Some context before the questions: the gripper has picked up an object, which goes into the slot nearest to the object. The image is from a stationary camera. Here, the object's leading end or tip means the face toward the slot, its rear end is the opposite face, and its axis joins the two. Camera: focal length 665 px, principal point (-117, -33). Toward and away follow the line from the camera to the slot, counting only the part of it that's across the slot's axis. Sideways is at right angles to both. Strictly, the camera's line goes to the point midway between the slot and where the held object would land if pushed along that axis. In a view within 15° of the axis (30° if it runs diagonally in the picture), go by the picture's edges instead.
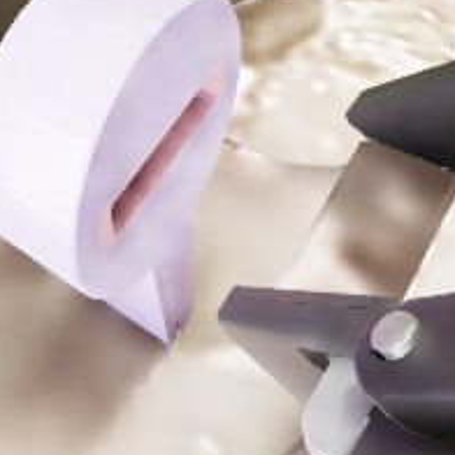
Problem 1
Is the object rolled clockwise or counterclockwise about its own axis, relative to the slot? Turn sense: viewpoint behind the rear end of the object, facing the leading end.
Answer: Counterclockwise
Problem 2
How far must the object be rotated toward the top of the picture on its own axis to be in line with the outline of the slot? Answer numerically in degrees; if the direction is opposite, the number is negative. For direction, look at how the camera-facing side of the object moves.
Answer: 9
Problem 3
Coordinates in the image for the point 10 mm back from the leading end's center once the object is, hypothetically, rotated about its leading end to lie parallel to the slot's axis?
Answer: (383, 265)
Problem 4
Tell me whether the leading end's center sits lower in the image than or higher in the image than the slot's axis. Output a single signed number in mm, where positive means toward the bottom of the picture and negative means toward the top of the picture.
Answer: 2.2
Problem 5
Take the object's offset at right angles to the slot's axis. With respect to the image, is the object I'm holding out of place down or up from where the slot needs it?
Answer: down
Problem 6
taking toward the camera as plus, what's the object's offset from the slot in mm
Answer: -2.9 mm
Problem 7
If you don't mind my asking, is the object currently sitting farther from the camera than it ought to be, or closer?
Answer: farther
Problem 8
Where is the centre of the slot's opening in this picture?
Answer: (168, 148)
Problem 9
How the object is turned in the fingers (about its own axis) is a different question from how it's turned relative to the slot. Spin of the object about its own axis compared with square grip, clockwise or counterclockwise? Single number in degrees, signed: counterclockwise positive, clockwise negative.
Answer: 1
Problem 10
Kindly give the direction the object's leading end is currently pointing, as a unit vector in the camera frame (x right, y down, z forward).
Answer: [-0.63, -0.29, 0.72]
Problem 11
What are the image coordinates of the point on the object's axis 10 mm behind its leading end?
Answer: (382, 267)
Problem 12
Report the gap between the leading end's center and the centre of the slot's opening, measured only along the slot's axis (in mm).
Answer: 25.3 mm
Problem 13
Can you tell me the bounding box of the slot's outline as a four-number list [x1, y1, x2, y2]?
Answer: [109, 66, 217, 239]
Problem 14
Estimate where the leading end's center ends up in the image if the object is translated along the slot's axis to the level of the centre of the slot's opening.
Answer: (168, 161)
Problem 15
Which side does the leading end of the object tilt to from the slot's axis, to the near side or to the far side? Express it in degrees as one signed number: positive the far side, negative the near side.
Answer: 1
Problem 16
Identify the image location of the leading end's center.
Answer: (312, 231)
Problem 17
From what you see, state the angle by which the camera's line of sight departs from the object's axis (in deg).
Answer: 81°
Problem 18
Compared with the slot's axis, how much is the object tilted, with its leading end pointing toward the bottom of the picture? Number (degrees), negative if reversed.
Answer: -2
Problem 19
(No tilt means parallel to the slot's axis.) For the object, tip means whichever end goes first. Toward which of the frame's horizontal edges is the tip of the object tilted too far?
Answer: Toward the top edge
